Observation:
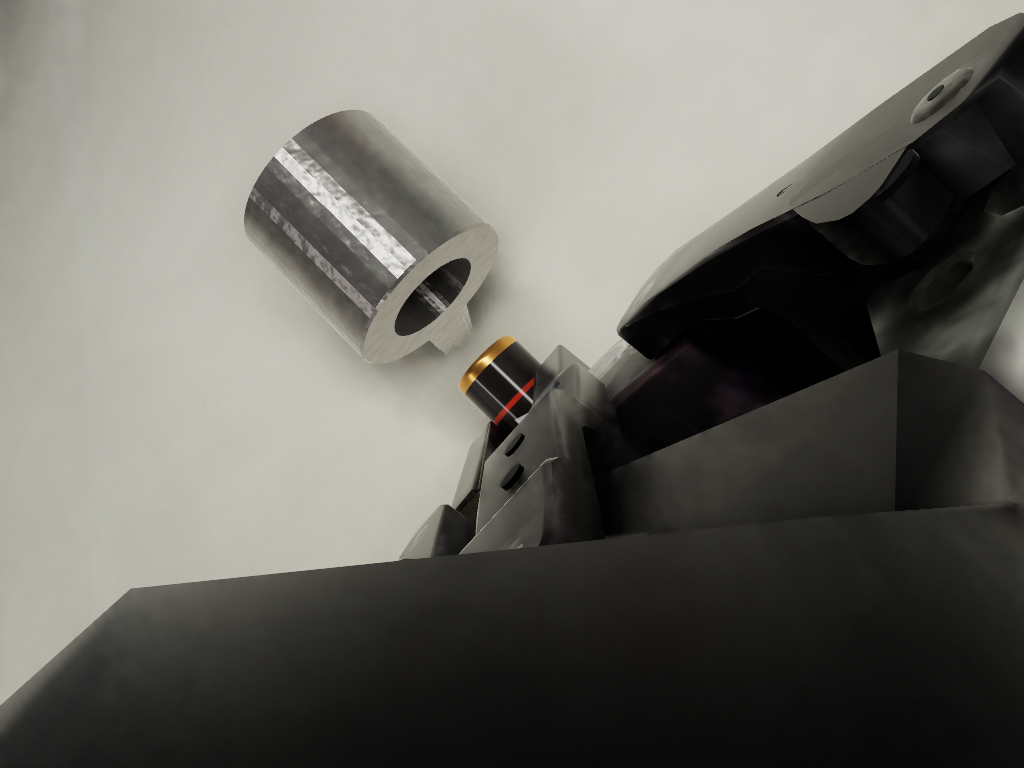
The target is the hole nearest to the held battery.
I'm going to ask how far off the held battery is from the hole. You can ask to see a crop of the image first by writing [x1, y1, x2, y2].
[330, 220, 560, 450]
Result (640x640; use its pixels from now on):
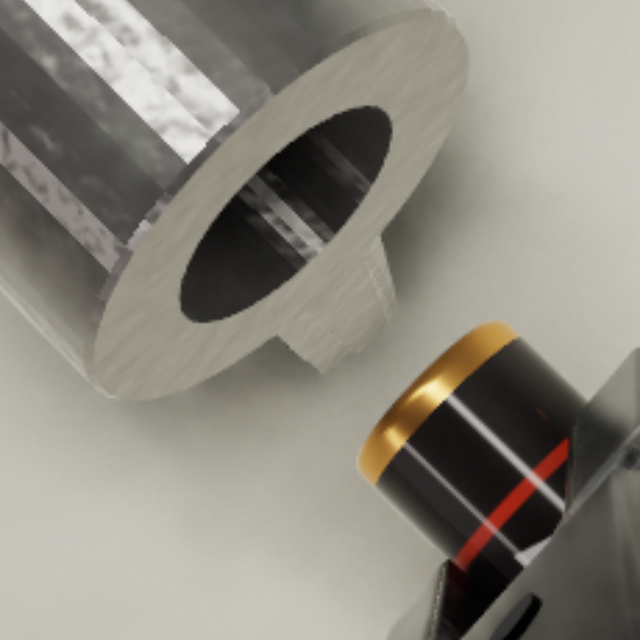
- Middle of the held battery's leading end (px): [424, 388]
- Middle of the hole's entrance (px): [287, 216]
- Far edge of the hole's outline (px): [321, 250]
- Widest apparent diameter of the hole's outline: 286 px
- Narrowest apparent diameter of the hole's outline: 102 px
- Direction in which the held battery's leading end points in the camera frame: [-0.71, -0.69, 0.10]
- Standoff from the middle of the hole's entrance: 15.9 mm
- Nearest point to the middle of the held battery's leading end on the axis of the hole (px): [448, 374]
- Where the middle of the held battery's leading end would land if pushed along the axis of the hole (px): [261, 228]
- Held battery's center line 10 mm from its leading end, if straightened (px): [529, 493]
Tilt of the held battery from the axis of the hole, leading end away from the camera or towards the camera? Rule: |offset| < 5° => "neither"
Towards
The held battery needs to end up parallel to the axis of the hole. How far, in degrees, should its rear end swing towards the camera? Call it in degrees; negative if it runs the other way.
7
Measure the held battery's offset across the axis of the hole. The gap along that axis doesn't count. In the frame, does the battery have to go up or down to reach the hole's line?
It has to go up in the frame.
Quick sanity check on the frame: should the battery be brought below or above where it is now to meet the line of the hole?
Above
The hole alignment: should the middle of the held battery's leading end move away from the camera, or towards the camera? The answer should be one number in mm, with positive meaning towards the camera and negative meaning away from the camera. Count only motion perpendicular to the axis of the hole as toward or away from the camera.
-2.0
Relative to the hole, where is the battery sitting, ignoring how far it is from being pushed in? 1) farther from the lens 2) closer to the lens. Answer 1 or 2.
2
